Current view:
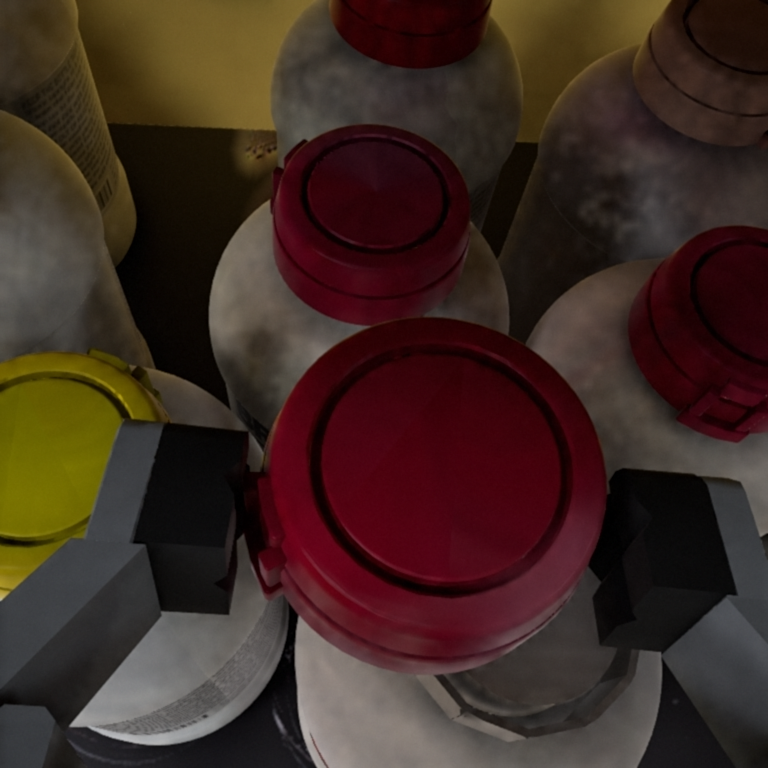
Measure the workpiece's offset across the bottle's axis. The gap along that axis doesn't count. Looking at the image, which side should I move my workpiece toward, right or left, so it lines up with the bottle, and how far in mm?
Right, 23 mm
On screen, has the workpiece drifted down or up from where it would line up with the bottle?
Up
